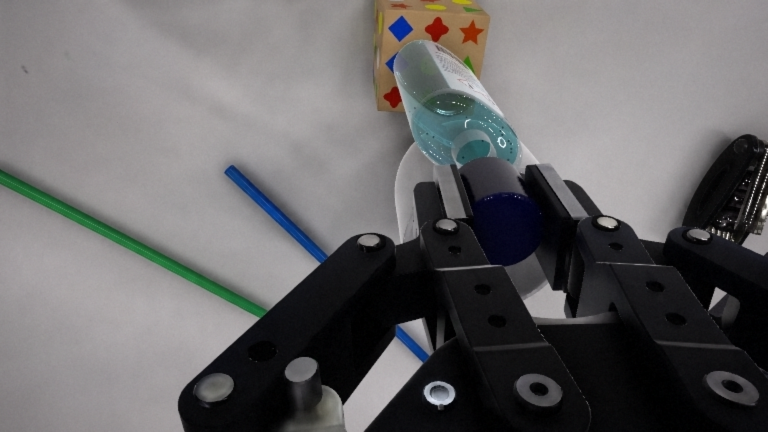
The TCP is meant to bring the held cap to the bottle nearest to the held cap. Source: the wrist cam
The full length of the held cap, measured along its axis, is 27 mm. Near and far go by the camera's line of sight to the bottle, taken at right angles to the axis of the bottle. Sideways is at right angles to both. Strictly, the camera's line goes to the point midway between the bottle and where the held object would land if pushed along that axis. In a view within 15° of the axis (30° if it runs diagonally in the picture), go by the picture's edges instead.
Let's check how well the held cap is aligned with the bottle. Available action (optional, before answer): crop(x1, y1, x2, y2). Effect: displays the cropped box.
crop(380, 50, 570, 240)
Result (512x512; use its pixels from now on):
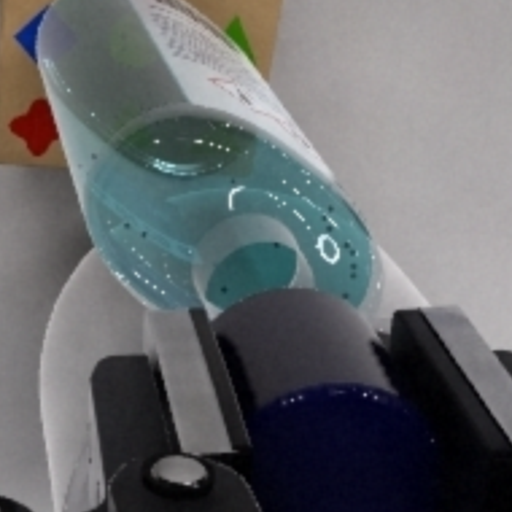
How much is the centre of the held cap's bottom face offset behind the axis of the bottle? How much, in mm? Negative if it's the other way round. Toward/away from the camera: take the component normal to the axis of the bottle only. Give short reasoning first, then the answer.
Leading end at (282, 378), bottle at (246, 264)
Gap along the axis ≈ 37.3 mm
Pushed straight on, it lands at (220, 252)
Its miss has a component of 22.5 px toward the viewer
Scale that way ≈ 6.28 px/mm
Offset = 22.5 / 6.28 = 3.6 mm
So: -3.6
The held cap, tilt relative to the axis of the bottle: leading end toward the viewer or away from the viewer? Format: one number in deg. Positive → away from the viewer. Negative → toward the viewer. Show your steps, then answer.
Leading end at (282, 378)
20 mm back along its center line: (316, 461)
If it were straight, that would be at (326, 467)
The difference has a component of 8.9 px toward the viewer
At about 7.6 px/mm, that's 8.9 / 7.6 = 1.2 mm
Its rear end leans asin(1.2 / 20) = 3° that way, so its leading end points away from the viewer
So: 3
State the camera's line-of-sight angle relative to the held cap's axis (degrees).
29
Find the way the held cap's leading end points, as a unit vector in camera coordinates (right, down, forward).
[-0.02, -0.49, 0.87]
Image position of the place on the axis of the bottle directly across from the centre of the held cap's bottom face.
(313, 391)
